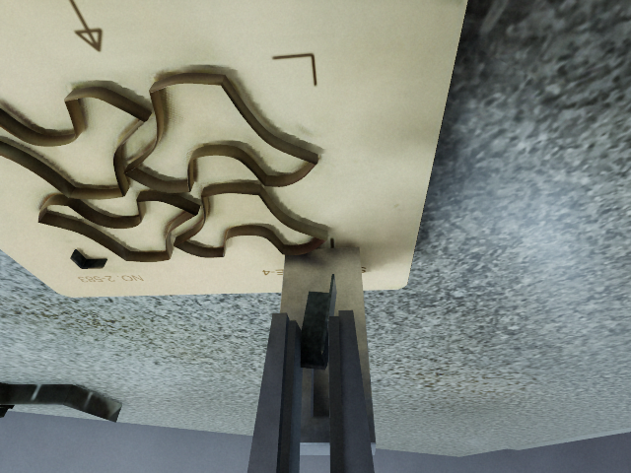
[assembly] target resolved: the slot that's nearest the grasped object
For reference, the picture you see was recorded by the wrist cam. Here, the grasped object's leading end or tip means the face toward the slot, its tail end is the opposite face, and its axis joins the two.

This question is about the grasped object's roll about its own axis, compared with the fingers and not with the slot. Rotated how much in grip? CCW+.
-8°

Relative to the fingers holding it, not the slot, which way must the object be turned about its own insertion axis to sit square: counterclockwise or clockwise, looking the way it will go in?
Counterclockwise

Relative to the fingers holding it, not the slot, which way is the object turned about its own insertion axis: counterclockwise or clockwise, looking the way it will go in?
Clockwise

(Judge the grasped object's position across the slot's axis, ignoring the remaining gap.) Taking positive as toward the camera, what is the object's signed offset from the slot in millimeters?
-4 mm

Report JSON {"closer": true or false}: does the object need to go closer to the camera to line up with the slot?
{"closer": true}

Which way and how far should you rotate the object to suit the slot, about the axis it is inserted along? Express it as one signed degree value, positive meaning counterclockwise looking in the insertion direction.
+8°
